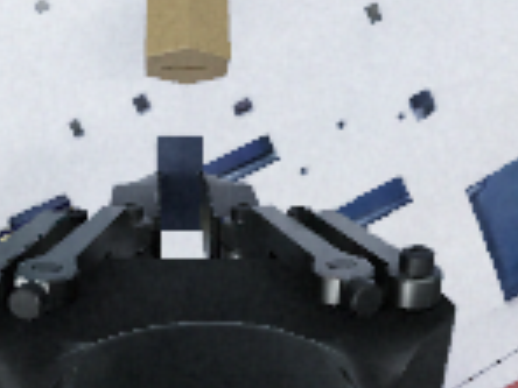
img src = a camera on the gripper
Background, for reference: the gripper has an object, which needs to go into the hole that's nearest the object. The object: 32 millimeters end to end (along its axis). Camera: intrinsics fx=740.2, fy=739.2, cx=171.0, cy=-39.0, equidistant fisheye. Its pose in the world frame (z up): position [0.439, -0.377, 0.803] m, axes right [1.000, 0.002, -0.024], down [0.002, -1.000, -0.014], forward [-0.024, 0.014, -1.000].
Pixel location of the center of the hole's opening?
[186, 67]
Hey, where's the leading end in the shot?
[179, 135]
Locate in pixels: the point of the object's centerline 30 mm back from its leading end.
[179, 226]
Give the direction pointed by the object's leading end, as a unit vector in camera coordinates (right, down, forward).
[0.01, -0.89, 0.45]
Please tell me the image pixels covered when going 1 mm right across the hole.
2.9
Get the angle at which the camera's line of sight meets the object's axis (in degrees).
77°
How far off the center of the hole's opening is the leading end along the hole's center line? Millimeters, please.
25.1 mm
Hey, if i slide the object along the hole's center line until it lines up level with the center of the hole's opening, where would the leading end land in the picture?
[180, 65]
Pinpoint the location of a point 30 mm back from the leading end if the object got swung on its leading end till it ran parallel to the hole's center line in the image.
[179, 225]
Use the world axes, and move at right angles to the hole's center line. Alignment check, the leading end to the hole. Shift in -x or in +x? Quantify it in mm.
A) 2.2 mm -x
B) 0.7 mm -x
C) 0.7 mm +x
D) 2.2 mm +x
D
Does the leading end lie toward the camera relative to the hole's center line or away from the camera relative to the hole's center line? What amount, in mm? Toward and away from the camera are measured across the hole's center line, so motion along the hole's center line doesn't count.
Hard to tell from this view: probably between 5.0 mm toward and 8.0 mm away. A closer look or another angle would help.
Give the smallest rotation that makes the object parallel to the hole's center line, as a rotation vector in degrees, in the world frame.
[-5, 0, 0]
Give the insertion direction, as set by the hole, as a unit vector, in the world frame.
[0.00, 0.86, -0.51]
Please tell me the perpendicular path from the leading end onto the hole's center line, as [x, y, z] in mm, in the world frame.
[2.2, -1.1, -1.9]
